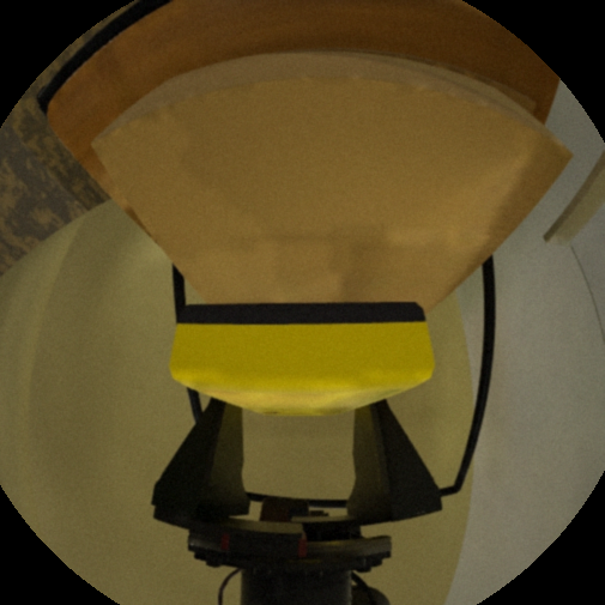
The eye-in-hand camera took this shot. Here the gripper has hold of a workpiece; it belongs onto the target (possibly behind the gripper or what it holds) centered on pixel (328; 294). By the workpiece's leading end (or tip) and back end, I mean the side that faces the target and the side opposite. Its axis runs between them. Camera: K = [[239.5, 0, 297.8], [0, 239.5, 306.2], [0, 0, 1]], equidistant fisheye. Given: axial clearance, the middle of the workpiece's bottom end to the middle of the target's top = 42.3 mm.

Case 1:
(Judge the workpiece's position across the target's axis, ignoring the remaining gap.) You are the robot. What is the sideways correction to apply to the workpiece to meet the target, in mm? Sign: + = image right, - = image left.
+15.2 mm
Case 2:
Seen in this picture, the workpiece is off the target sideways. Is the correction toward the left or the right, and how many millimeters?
Toward the right, 15.2 mm
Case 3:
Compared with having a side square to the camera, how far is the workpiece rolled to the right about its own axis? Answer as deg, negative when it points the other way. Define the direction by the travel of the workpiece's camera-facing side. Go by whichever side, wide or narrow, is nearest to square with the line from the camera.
0
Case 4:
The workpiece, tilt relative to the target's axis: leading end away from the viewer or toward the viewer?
away
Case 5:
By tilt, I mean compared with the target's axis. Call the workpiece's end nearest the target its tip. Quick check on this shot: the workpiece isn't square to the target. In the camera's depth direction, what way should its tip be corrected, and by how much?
Toward the camera, 6°
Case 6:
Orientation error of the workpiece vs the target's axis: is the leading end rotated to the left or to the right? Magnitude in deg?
left, 1°
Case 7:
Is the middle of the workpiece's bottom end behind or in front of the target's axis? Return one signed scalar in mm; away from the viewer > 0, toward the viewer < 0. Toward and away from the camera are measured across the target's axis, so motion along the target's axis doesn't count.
-2.4
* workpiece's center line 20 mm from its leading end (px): [301, 402]
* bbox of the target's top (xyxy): [106, 79, 557, 342]
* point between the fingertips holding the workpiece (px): [299, 374]
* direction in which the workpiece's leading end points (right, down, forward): [0.01, -0.88, 0.48]
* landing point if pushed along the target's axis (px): [302, 293]
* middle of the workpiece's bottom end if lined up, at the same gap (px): [330, 365]
